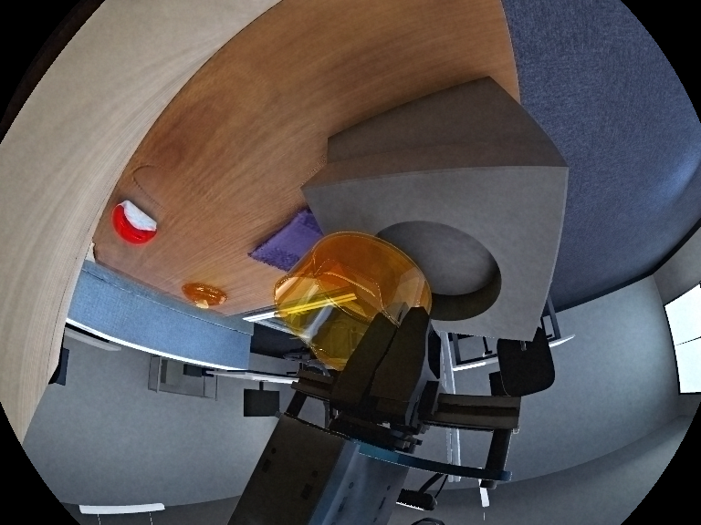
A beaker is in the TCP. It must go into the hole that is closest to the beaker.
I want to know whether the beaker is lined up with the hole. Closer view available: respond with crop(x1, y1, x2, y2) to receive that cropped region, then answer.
crop(120, 50, 530, 460)
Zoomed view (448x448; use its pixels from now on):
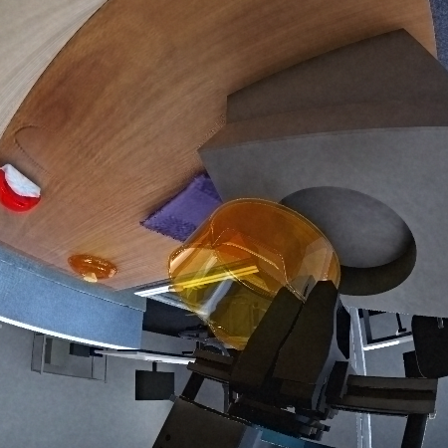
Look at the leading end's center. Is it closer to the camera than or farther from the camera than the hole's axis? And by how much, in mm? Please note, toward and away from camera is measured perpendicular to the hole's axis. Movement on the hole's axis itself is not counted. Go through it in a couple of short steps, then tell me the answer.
Leading end at x=271, y=257, hole at x=338, y=250
Gap along the axis ≈ 10.8 mm
Pushed straight in, it lands at x=278, y=243
Its miss has a component of 16.6 px farther from the camera
Scale that way ≈ 1.13 px/mm
Offset = 16.6 / 1.13 = 14.7 mm
Answer: 14.7 mm farther
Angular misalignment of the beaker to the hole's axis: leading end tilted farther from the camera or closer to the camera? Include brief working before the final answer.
If it were straight, the beaker would be seen about 56° from end-on
It's seen about 52° from end-on
Its tail end leans 56 - 52 = 4° closer to the camera, so its leading end points farther from the camera
Answer: Farther
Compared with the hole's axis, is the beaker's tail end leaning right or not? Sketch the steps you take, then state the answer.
Leading end at x=271, y=257
30 mm back along its center line: x=246, y=297
If it were straight, that would be at x=248, y=300
The difference has a component of 2.4 px left
At about 1.99 px/mm, that's 2.4 / 1.99 = 1.2 mm
Its tail end leans asin(1.2 / 30) = 2° that way, so its leading end points right
Answer: No
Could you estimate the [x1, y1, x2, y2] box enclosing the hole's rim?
[267, 186, 416, 295]
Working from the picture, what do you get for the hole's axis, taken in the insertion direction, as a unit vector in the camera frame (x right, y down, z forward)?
[0.42, -0.69, 0.59]
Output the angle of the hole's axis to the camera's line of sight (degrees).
50
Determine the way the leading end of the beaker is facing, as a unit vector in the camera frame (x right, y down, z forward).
[0.45, -0.62, 0.64]
